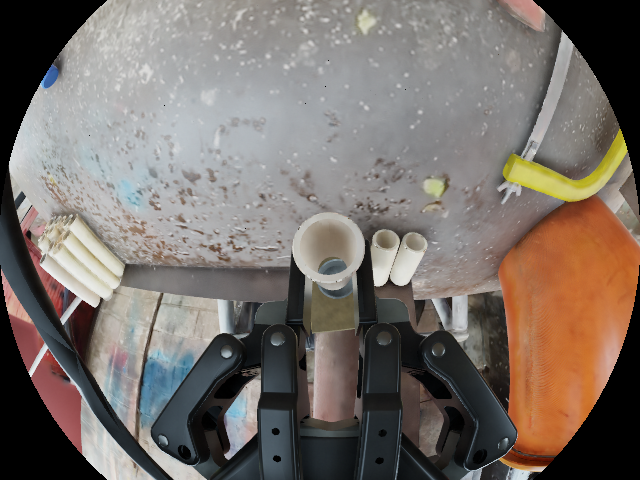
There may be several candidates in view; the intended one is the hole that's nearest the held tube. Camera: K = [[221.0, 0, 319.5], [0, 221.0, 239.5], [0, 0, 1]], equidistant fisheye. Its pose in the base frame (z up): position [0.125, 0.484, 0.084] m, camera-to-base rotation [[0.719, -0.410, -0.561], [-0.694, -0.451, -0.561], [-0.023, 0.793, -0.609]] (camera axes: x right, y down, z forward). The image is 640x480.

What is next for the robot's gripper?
Swing the held tube's tail end 7° toward the top of the picture, pivoting on its leading end. Move the held tube 2.3 mm to the right. Then guide it straight in.
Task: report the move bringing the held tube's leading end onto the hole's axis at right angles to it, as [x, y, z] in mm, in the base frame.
[1.9, -1.3, -0.5]
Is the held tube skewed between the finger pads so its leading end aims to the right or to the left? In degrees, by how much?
0°
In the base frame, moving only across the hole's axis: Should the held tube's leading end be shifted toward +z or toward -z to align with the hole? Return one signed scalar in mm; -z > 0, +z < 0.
0.5
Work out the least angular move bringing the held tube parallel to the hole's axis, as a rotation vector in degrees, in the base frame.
[-6, 4, 0]
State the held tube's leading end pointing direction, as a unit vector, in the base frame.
[-0.59, -0.71, -0.39]
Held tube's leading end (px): [332, 271]
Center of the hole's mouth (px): [337, 278]
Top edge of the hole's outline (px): [336, 260]
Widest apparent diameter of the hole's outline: 37 px
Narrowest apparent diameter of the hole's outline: 36 px
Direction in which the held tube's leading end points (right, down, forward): [0.08, 0.26, 0.96]
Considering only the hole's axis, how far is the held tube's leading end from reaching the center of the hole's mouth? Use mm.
Can't tell exactly when looking along the axis: roughly 13 to 30 mm. A side view would settle it.
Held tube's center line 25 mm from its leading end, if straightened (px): [331, 258]
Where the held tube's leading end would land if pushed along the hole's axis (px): [333, 279]
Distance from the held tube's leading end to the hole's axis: 2.4 mm
